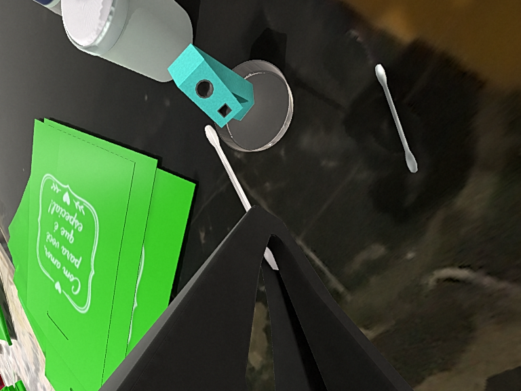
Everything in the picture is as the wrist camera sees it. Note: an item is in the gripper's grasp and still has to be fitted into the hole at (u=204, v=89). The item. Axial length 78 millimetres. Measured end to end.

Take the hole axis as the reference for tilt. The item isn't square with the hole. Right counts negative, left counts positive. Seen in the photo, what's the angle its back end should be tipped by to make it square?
-2°
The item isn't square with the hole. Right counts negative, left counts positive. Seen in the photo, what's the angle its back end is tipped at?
2°
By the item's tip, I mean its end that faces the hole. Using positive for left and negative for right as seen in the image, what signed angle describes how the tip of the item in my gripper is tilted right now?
-2°
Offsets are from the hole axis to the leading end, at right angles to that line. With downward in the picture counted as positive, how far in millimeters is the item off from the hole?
+5.3 mm
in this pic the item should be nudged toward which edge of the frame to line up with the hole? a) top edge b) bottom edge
a
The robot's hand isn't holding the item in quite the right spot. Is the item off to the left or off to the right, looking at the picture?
It's off to the left.
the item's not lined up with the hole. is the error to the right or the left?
to the left
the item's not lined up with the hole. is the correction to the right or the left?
to the right
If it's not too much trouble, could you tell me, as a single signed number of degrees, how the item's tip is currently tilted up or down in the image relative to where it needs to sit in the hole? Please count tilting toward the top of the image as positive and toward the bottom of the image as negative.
+3°
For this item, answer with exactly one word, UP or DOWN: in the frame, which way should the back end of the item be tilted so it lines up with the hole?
UP
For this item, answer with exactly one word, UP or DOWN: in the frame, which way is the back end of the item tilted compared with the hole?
DOWN
